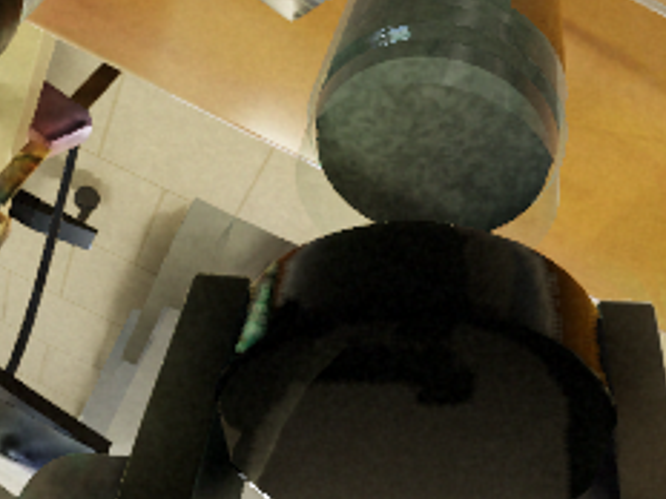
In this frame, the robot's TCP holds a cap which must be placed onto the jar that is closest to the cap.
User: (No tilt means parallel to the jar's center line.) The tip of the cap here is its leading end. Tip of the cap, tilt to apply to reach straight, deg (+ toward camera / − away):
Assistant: 6.4°

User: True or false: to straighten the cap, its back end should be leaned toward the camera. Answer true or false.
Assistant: false

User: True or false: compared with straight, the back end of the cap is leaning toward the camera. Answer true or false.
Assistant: true

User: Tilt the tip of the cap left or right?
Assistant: Right

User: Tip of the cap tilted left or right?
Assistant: Left

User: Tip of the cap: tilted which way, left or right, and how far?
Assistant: 3.8° to the left

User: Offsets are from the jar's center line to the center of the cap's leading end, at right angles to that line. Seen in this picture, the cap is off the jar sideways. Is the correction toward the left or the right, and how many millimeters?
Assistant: Toward the left, 2.8 mm

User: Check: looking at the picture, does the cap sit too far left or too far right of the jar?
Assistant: Too far right
